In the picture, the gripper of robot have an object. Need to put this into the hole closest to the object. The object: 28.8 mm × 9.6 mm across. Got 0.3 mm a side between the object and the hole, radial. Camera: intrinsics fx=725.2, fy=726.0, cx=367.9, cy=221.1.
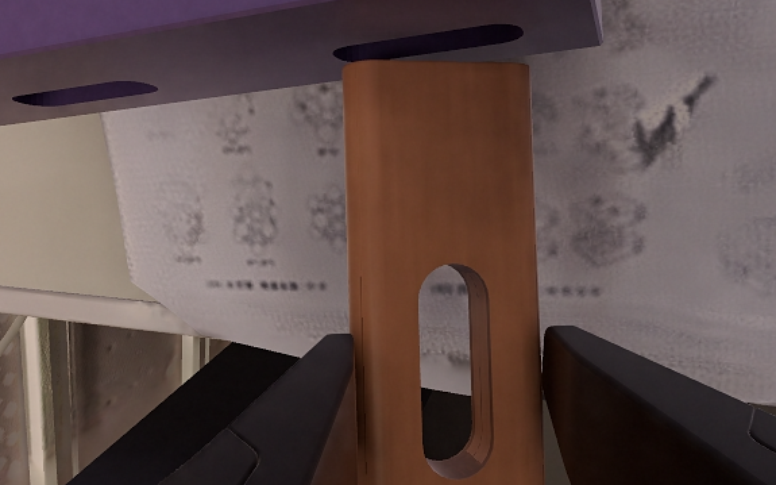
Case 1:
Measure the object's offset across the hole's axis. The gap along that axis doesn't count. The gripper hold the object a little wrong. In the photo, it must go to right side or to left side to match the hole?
Left side

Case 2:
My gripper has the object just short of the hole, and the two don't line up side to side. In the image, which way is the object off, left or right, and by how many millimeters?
Right, 2 mm
